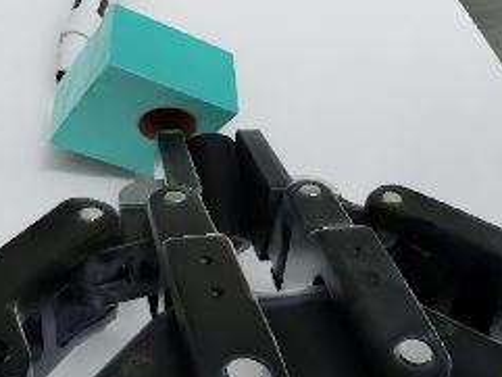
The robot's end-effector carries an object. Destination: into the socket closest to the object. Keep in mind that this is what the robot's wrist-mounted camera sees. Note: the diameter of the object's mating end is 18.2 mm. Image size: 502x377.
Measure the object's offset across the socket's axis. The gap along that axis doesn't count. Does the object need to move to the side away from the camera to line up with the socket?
Yes
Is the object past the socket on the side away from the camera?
No
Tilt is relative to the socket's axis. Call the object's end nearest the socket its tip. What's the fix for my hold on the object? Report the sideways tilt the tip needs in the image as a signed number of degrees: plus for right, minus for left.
5°
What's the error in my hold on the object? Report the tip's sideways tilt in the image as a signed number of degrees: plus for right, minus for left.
-5°
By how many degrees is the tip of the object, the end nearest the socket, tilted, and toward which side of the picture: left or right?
5° to the left
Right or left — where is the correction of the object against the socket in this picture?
Left
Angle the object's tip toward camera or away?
away
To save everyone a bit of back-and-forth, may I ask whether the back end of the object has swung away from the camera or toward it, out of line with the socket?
Away
